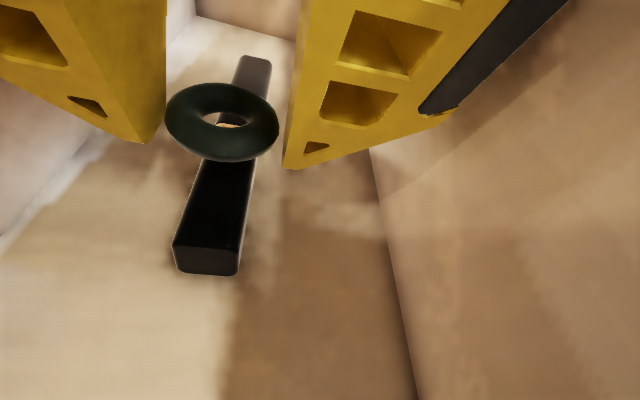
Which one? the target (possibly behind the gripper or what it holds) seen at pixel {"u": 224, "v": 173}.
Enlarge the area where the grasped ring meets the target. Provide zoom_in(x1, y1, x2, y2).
zoom_in(50, 60, 320, 330)
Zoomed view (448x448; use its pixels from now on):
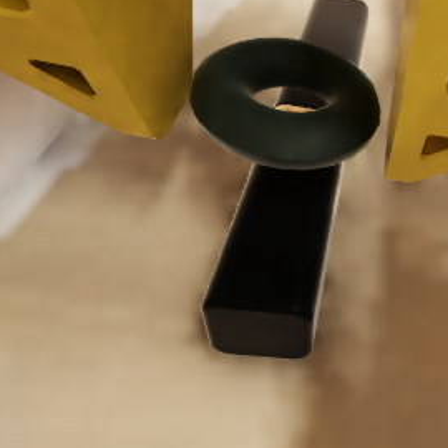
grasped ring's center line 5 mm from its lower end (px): (290, 89)
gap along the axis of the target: 0.011 m
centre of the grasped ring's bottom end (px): (290, 118)
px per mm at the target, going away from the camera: 4.3
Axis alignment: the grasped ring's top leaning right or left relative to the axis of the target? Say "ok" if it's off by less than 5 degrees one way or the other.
ok
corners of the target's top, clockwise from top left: (275, 101), (346, 113), (308, 312), (200, 301)
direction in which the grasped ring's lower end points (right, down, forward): [-0.23, 0.68, 0.70]
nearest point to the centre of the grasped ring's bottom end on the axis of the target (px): (288, 132)
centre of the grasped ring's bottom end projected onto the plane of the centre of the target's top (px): (290, 174)
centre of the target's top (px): (288, 188)
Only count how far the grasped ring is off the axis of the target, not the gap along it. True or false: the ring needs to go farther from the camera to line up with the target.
False
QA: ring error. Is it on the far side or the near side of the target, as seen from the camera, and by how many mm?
Far side, 3 mm
